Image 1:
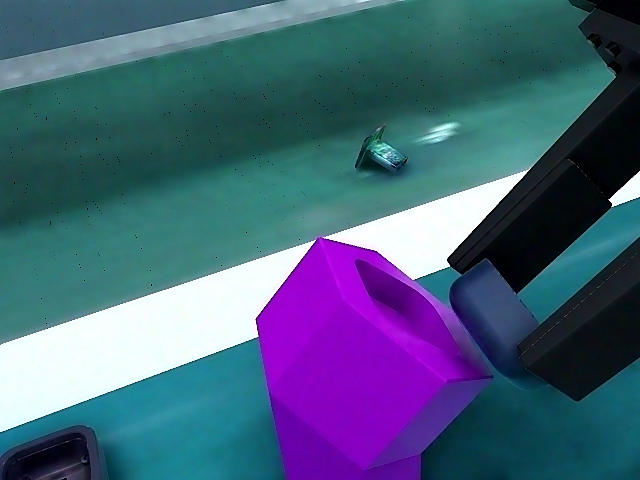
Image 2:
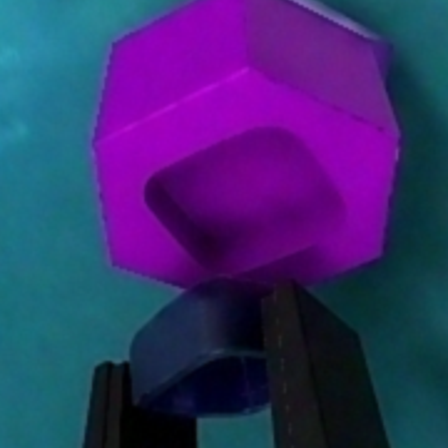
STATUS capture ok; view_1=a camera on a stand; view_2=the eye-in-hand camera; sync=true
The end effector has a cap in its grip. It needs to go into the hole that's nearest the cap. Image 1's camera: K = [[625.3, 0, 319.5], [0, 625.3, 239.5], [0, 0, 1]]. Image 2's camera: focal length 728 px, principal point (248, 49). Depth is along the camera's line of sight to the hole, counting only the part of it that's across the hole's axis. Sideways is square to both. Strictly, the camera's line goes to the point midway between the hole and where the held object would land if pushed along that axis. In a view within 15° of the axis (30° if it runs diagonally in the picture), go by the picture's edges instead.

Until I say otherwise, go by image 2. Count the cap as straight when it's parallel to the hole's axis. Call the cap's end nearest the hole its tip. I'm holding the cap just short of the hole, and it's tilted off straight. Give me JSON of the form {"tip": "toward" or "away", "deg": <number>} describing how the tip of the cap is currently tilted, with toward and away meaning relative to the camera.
{"tip": "toward", "deg": 14}

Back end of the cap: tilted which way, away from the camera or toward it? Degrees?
Away from the camera, 14°

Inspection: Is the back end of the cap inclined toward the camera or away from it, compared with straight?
The back end is inclined 14° away from the camera.

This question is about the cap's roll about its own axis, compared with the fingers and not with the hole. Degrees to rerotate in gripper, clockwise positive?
+21°

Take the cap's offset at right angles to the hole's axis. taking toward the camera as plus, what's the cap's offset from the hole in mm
-21.3 mm

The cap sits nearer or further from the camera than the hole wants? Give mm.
Further, 21.3 mm.

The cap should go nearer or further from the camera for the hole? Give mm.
Nearer, 21.3 mm.

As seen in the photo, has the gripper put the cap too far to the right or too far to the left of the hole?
It has put it too far to the left.

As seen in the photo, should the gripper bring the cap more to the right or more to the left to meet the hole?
It should bring it more to the right.

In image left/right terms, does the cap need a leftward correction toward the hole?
No

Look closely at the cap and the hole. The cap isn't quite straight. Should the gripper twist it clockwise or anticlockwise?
clockwise

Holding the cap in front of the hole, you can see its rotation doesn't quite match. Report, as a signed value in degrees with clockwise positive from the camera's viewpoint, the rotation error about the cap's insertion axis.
-26 degrees

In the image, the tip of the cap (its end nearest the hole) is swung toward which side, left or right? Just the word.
left
